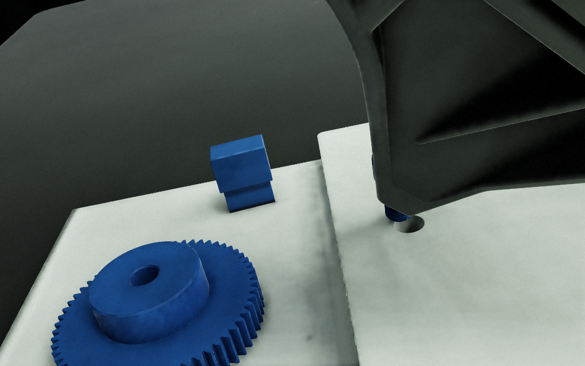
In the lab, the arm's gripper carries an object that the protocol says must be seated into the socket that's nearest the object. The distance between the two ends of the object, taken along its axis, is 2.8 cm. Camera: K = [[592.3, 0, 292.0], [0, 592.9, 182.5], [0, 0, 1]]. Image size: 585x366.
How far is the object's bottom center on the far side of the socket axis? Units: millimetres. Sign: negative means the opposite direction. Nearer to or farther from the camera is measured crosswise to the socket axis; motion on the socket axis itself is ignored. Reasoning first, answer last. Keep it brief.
Bottom at (398, 211), socket at (408, 223)
Gap along the axis ≈ 2.3 mm
Pushed straight in, it lands at (399, 217)
Its miss has a component of 7.0 px farther from the camera
Scale that way ≈ 1.89 px/mm
Offset = 7.0 / 1.89 = 3.7 mm
So: 3.7
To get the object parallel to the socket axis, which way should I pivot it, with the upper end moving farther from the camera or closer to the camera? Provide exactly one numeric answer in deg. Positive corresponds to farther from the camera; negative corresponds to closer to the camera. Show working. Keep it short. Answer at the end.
If it were straight, the object would be seen about 56° from end-on
It's seen about 32° from end-on
Its upper end leans 56 - 32 = 24° closer to the camera, so its bottom points farther from the camera
So: 24
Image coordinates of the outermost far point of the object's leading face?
(397, 200)
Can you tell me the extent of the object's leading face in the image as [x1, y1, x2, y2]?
[385, 200, 411, 223]
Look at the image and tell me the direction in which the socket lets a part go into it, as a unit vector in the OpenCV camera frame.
[0.20, 0.85, 0.49]
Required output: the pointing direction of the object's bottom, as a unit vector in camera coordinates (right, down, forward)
[0.18, 0.56, 0.81]
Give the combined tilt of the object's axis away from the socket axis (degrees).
25°
